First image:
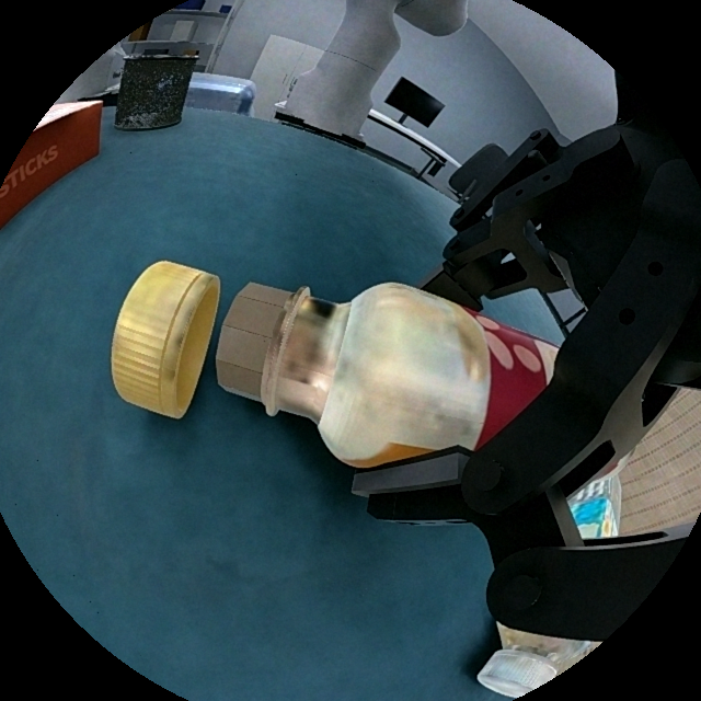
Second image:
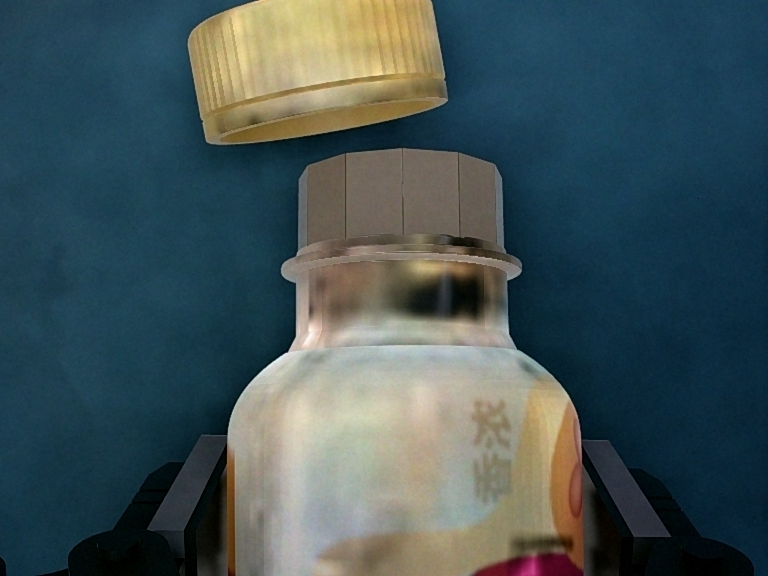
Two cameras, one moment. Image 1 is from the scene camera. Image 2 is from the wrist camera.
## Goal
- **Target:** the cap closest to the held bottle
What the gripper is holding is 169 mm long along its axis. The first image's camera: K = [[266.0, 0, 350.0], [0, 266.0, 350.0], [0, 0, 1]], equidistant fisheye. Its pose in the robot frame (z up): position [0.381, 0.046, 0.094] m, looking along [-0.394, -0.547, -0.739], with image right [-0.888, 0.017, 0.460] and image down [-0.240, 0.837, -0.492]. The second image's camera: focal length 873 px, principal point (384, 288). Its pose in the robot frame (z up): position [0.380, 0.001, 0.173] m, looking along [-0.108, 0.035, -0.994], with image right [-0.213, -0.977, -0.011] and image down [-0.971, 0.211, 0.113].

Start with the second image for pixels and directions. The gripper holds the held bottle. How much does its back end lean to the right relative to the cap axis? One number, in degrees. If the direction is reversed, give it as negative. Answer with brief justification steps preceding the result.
Leading end at (400, 178)
50 mm back along its center line: (404, 481)
If it were straight, that would be at (449, 462)
The difference has a component of 48.1 px to the left
At about 5.97 px/mm, that's 48.1 / 5.97 = 8.1 mm
Its back end leans asin(8.1 / 50) = 9° that way, so its leading end points to the right
Final answer: -9

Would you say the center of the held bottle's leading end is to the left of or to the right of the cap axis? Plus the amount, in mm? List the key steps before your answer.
Leading end at (400, 178), cap at (328, 122)
Gap along the axis ≈ 11.0 mm
Pushed straight in, it lands at (389, 114)
Its miss has a component of 61.7 px to the right
Scale that way ≈ 6.05 px/mm
Offset = 61.7 / 6.05 = 10.2 mm
Final answer: 10.2 mm right

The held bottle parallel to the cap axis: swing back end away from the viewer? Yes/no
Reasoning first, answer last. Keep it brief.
If it were straight, the held bottle would be seen about 89° from end-on
It's seen about 74° from end-on
Its back end leans 89 - 74 = 15° toward the viewer, so its leading end points away from the viewer
Final answer: yes

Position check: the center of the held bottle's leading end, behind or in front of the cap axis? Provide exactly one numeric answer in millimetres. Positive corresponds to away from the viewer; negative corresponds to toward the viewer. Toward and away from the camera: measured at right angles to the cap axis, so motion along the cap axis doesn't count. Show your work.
The second image: leading end at (400, 178), cap at (328, 122)
The first image: leading end at (241, 336), cap at (197, 347)
Let g be the gap along the axis, d the offset away from the second image's camera, and s the offset to the right in the second image
s ≈ 10.2 mm
In the second image it looks 11.2 mm out along the axis: 1.0 g + 0.09 d = 11.2
In the first image it looks -7.0 mm across the axis (down is positive): 0.5 d - 0.87 s = -7.0
Solving: g = 10.9 mm, d = 3.7 mm
Final answer: 3.7
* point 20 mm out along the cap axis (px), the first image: (265, 367)
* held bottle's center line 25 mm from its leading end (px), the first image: (319, 358)
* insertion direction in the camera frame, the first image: [-0.89, -0.27, -0.37]
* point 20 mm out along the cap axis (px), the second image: (349, 243)
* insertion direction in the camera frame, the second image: [-0.17, -0.98, -0.11]
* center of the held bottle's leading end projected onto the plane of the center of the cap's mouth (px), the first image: (208, 326)
